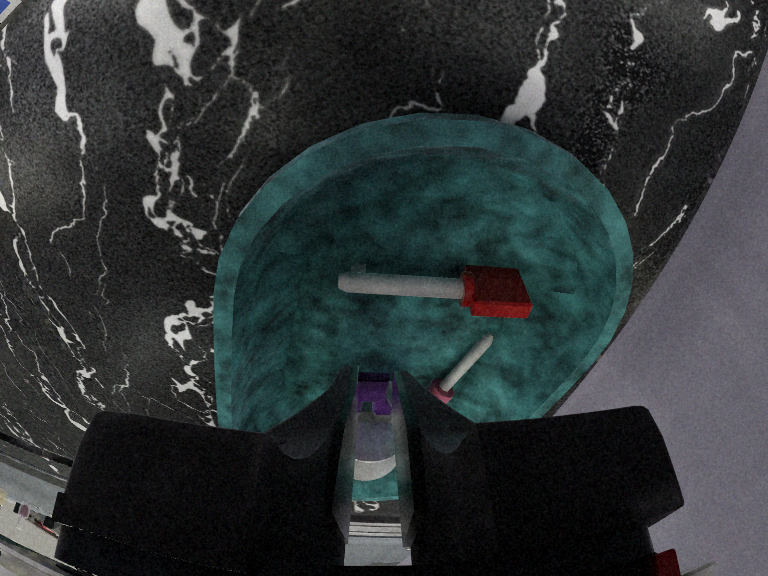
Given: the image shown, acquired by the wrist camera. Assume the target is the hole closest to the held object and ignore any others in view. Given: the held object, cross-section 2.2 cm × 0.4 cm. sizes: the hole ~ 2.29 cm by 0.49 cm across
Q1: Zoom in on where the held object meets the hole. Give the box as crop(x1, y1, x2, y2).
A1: crop(310, 350, 420, 460)
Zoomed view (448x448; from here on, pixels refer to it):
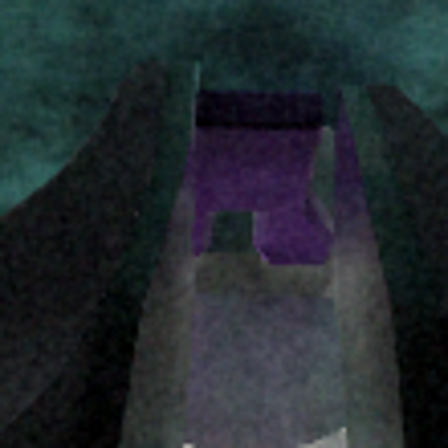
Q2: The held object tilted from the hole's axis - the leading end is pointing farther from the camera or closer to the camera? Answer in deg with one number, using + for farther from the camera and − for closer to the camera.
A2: -1
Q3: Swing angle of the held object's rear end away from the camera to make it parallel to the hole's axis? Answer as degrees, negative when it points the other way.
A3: -1
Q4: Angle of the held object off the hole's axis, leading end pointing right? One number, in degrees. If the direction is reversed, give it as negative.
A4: 1
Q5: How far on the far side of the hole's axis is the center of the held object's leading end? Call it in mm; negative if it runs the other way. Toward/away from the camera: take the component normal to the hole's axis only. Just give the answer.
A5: 2.2
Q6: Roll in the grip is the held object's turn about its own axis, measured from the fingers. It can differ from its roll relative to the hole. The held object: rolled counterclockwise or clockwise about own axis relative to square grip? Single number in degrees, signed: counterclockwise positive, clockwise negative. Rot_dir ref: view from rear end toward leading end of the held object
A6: 1
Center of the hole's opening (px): (243, 274)
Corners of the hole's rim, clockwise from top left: (141, 249), (345, 256), (346, 297), (139, 291)
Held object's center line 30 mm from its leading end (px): (244, 138)
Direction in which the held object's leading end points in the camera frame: [-0.08, 0.63, 0.77]
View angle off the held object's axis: 21 degrees
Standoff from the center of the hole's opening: 0.5 mm
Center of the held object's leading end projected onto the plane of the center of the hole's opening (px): (229, 253)
